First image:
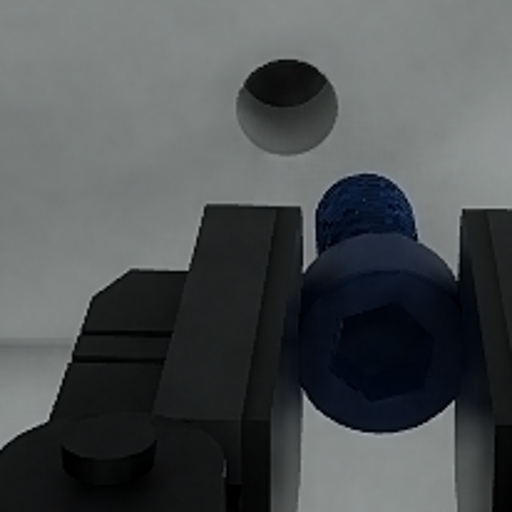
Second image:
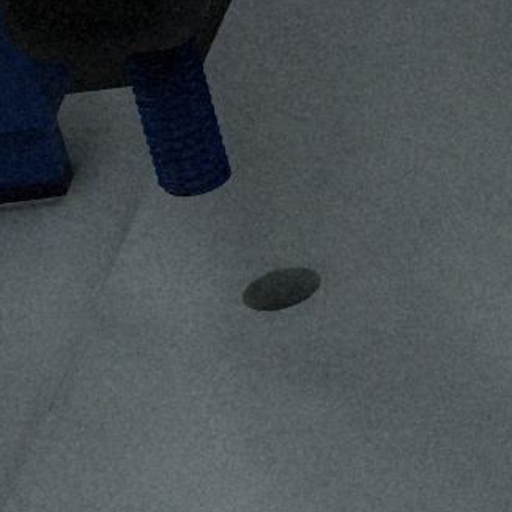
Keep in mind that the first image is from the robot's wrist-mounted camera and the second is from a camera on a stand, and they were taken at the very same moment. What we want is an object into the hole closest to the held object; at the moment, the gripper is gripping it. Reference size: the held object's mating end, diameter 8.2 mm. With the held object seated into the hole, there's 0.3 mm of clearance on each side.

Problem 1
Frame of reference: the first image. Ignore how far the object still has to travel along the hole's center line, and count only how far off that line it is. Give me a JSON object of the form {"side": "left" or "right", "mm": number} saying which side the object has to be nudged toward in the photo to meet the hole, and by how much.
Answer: {"side": "left", "mm": 5.6}

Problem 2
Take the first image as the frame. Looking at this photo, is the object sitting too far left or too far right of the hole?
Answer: It's sitting too far right.

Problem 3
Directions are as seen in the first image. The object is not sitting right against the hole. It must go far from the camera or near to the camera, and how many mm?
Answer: Near to the camera, by 4.4 mm.
